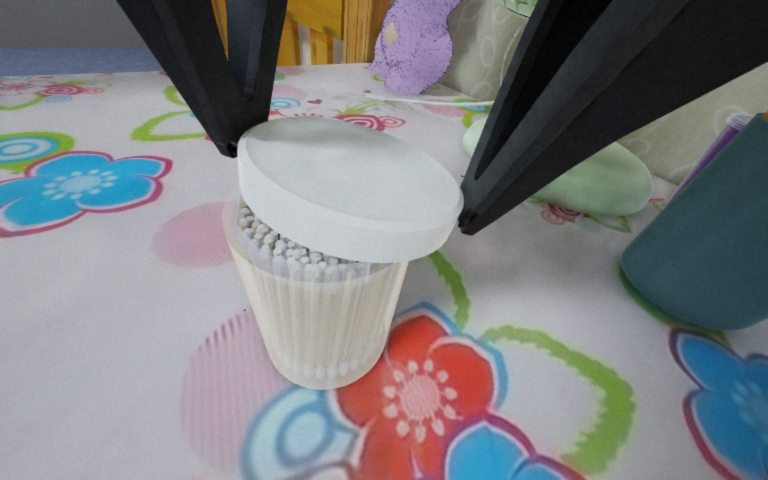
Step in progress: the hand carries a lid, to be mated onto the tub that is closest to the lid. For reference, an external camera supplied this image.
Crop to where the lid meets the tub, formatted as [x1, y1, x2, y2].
[160, 10, 530, 380]
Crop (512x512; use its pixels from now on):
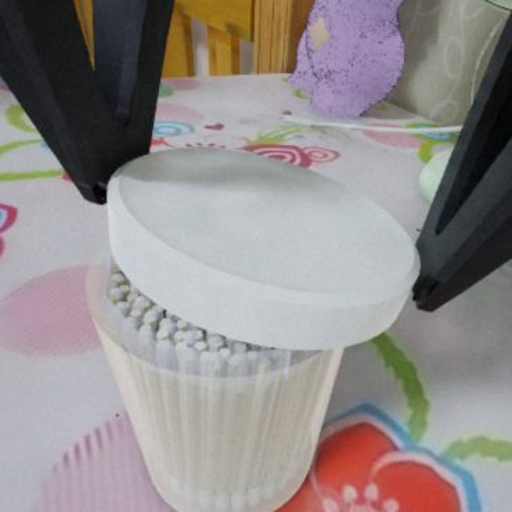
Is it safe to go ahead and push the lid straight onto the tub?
No. Tilt the lid's upper end 8 degrees to the left and 5 degrees nearer to the camera, pivoting on its bottom. Shift the lid 7.1 mm to the left and 2.4 mm further from the camera. Then slide it straight on.
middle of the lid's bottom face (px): (268, 249)
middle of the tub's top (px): (231, 268)
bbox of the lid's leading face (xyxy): [110, 186, 402, 351]
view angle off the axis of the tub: 53 degrees
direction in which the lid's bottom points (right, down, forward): [-0.27, 0.76, 0.60]
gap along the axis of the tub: 6.9 mm
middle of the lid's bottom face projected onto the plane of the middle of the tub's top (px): (266, 277)
